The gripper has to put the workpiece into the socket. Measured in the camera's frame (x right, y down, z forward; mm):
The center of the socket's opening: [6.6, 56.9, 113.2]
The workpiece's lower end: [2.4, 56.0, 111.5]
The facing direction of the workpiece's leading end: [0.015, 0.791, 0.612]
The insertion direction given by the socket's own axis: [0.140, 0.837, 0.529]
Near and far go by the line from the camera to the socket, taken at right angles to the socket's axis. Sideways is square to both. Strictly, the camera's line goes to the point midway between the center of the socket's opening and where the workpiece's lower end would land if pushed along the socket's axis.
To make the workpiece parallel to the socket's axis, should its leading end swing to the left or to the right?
Right

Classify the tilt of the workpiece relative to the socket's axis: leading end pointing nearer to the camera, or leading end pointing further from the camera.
Further

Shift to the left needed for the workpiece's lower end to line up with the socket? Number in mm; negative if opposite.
-4.0
